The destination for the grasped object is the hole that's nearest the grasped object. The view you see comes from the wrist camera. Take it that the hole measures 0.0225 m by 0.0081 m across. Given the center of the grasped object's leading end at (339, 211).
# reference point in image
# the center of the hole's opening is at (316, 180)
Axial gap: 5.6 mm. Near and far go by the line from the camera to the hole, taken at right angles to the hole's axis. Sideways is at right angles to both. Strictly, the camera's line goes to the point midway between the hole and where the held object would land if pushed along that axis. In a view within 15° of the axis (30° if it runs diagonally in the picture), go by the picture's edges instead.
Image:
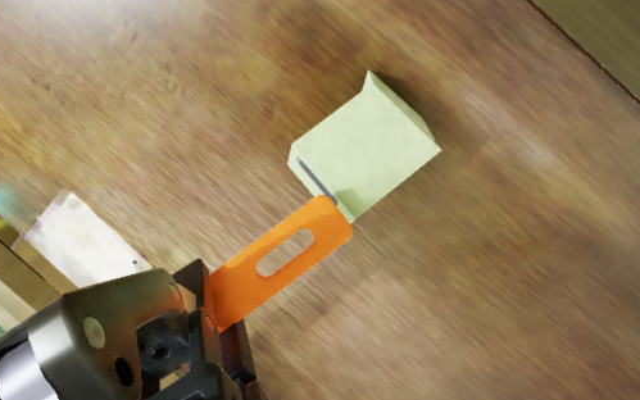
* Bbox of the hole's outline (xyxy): [299, 159, 334, 202]
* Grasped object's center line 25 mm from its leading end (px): (289, 249)
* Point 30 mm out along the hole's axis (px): (263, 221)
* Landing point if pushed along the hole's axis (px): (350, 202)

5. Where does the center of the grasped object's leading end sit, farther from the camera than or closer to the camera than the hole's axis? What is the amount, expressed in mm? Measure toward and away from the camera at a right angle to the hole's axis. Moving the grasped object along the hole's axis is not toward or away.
Unclear from this view: probably between 25 mm closer and 14 mm closer. I'd look again from closer, or from another side.

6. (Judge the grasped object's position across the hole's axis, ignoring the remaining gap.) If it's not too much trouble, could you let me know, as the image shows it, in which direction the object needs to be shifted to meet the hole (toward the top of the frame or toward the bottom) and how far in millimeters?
Toward the top of the frame, 16 mm

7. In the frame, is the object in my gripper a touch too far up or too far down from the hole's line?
down

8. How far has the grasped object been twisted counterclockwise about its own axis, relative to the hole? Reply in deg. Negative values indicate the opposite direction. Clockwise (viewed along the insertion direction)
-6

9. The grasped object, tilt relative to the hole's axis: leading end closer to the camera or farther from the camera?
Closer
